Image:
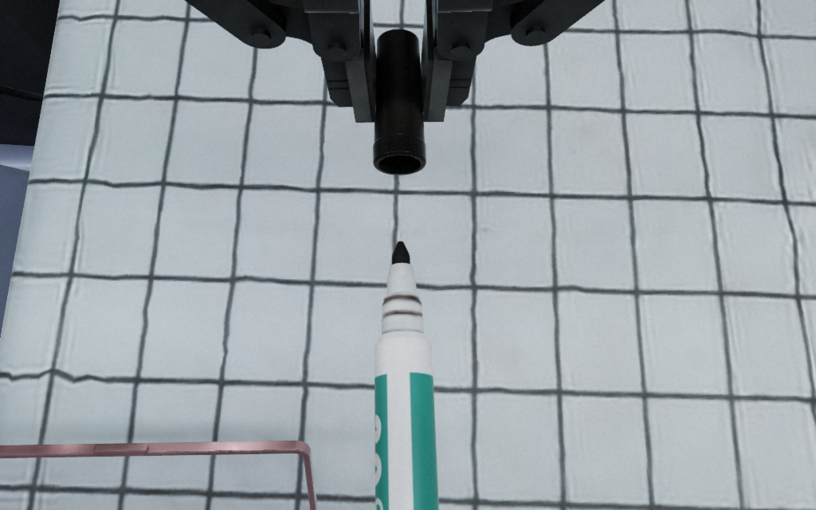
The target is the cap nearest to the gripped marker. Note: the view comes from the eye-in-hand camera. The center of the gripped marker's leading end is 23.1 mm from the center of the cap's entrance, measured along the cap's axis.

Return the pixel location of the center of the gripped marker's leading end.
(400, 241)
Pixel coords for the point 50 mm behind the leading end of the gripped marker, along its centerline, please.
(404, 412)
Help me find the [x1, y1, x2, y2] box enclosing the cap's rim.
[378, 155, 420, 173]
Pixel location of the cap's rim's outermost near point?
(399, 155)
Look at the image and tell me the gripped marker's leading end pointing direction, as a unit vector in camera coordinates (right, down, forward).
[-0.03, -0.93, 0.37]
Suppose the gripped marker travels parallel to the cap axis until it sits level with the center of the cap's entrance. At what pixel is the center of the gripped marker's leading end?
(399, 170)
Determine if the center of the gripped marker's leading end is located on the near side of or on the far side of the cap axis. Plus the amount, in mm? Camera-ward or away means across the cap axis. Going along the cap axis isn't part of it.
far side, 4.0 mm
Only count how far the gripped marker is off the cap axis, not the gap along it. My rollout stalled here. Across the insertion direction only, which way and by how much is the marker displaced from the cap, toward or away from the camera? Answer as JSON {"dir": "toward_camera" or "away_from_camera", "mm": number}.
{"dir": "away_from_camera", "mm": 4.0}
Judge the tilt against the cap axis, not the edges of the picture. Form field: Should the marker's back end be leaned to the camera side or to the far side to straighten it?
The back end should be leaned 4° to the far side.
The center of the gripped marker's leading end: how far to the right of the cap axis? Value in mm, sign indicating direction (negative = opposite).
-0.1
